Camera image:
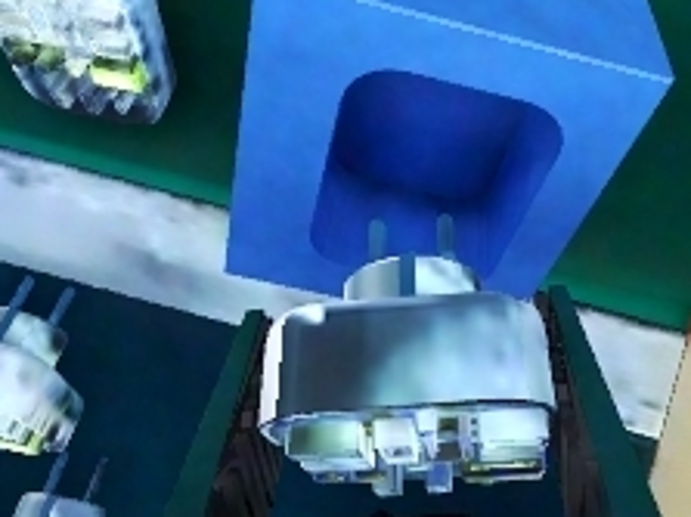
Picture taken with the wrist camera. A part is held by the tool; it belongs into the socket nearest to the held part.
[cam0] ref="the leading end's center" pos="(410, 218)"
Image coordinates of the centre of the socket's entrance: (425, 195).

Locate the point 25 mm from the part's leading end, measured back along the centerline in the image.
(413, 304)

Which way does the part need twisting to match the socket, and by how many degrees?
Clockwise, 19°

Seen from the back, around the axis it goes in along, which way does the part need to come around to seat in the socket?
Clockwise

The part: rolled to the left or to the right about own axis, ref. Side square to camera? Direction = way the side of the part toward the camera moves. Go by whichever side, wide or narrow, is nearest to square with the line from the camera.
left

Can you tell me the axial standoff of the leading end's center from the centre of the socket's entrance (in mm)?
4

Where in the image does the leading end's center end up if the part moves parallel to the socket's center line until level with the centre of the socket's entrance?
(412, 206)

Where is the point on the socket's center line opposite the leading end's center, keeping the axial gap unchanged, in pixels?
(423, 206)

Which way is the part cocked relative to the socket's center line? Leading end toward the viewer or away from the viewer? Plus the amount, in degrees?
12° toward

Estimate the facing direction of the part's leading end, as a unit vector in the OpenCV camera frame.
[-0.05, -0.80, 0.60]

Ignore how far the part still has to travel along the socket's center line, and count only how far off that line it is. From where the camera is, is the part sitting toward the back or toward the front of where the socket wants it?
back

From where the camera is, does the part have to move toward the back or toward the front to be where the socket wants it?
front

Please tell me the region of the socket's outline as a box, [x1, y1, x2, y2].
[303, 56, 581, 296]

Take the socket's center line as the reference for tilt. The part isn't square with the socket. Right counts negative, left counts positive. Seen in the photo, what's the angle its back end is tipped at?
-8°

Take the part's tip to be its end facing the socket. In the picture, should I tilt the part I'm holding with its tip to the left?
No
